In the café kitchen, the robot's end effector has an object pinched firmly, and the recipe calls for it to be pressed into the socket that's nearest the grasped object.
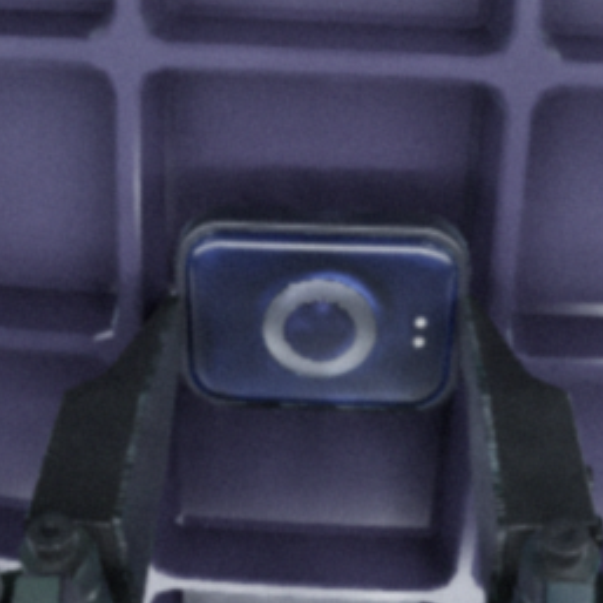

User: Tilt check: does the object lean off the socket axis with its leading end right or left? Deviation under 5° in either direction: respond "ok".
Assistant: ok
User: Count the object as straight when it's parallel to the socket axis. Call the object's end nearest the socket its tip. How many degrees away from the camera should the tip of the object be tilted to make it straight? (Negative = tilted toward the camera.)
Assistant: 4°
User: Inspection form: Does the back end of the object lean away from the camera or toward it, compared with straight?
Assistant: The back end leans 4° away from the camera.
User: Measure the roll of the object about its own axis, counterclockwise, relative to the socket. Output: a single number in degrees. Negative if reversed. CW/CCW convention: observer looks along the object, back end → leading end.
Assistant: 1
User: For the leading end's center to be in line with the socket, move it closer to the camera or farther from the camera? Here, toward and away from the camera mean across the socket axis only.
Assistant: Closer
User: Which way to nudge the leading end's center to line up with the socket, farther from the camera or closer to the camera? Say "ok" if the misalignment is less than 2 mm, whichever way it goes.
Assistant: Closer
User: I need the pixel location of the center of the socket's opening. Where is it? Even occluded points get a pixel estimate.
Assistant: (316, 221)
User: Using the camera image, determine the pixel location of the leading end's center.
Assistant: (321, 302)
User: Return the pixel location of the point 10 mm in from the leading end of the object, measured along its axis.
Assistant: (319, 329)
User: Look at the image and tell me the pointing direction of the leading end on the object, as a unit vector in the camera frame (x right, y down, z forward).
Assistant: [0.03, -0.32, 0.95]
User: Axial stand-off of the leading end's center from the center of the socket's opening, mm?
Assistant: 9 mm
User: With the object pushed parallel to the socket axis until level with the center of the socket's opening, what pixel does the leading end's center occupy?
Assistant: (322, 280)
